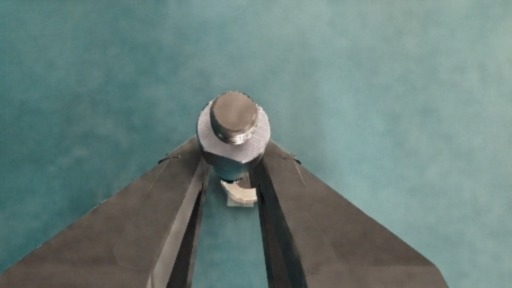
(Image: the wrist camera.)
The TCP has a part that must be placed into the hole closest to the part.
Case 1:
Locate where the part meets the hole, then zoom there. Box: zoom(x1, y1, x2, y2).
zoom(170, 110, 290, 230)
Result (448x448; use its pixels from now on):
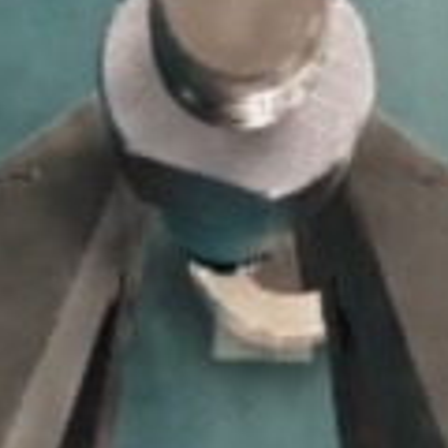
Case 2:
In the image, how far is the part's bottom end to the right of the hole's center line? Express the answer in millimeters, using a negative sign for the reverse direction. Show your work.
Lower end at (228, 230), hole at (292, 232)
Gap along the axis ≈ 8.0 mm
Pushed straight in, it lands at (227, 246)
Its miss has a component of 64.1 px to the left
Scale that way ≈ 8.23 px/mm
Offset = 64.1 / 8.23 = 7.8 mm
Answer: -7.8
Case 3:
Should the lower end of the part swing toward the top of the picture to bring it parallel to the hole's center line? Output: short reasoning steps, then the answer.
Lower end at (228, 230)
50 mm back along its center line: (237, 91)
If it were straight, that would be at (241, 67)
The difference has a component of 24.7 px toward the bottom of the picture
At about 12.26 px/mm, that's 24.7 / 12.26 = 2.0 mm
Its rear end leans asin(2.0 / 50) = 2° that way, so its lower end points toward the top of the picture
Answer: No
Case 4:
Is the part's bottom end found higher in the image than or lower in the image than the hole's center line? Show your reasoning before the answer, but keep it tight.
Lower end at (228, 230), hole at (292, 232)
Gap along the axis ≈ 8.0 mm
Pushed straight in, it lands at (227, 246)
Its miss has a component of 15.3 px toward the bottom of the picture
Scale that way ≈ 8.02 px/mm
Offset = 15.3 / 8.02 = 1.9 mm
Answer: Lower
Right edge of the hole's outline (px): (354, 234)
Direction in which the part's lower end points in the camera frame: [-0.08, 0.29, 0.95]
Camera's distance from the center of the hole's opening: 14.9 cm
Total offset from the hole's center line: 8.0 mm
